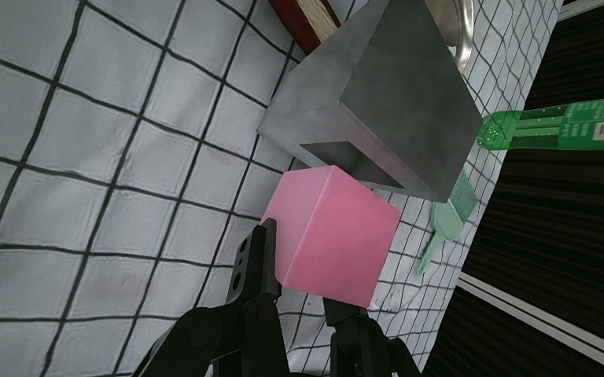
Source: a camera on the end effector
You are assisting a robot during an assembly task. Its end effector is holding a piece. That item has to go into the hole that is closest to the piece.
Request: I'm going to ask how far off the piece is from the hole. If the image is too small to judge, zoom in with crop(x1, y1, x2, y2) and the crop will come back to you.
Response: crop(180, 10, 480, 310)
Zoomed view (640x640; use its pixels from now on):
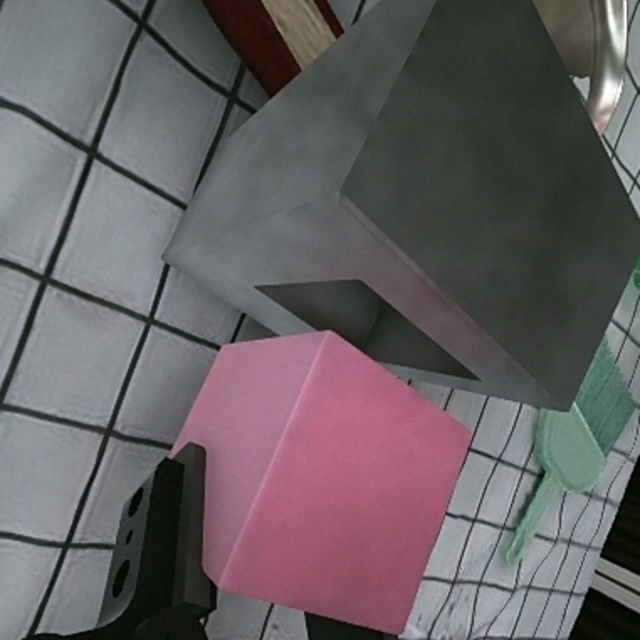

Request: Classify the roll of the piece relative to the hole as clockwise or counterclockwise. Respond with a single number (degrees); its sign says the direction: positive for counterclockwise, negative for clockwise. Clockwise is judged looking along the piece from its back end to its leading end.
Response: 2

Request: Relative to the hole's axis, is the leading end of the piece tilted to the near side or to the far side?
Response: far side

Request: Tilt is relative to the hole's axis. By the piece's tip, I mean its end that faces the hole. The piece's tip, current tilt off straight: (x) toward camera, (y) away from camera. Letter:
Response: y

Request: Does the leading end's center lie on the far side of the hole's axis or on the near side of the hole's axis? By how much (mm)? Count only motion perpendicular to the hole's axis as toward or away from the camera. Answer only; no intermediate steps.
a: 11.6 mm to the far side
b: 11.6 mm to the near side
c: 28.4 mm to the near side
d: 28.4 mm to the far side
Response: b

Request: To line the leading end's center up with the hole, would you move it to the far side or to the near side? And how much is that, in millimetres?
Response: far side, 11.6 mm

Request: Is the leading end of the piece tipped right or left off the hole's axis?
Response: left

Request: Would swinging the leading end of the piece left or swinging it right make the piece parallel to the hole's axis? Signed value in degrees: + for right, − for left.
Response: 4

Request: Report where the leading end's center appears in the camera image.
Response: [336, 382]

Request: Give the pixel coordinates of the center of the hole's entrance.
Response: [358, 330]

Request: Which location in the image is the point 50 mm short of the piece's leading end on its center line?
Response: [263, 564]

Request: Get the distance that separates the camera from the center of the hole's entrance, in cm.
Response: 12.6 cm

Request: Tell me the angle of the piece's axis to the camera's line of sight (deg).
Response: 74°

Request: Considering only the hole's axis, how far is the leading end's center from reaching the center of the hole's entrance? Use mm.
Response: 18.8 mm

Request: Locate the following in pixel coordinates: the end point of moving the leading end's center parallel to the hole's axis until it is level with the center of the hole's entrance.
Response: [367, 321]
